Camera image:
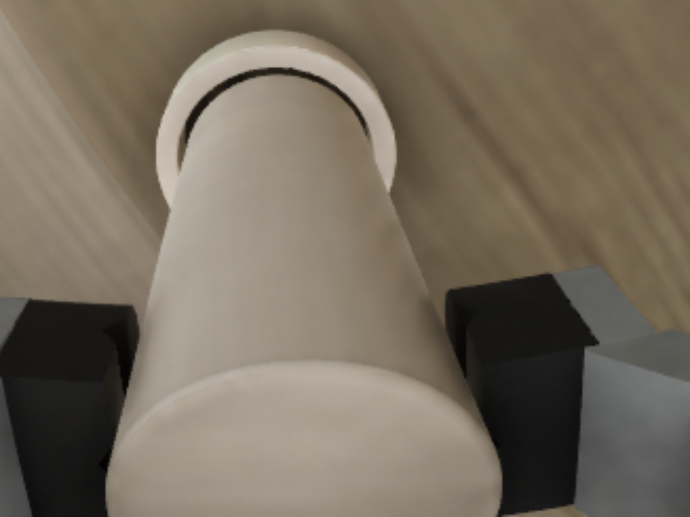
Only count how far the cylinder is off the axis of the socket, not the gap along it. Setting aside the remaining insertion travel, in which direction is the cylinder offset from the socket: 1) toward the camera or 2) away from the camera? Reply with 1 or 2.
1
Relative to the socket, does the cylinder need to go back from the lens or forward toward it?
Back from the lens, 1.7 mm.
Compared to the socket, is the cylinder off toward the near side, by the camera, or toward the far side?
Toward the near side, 1.7 mm.
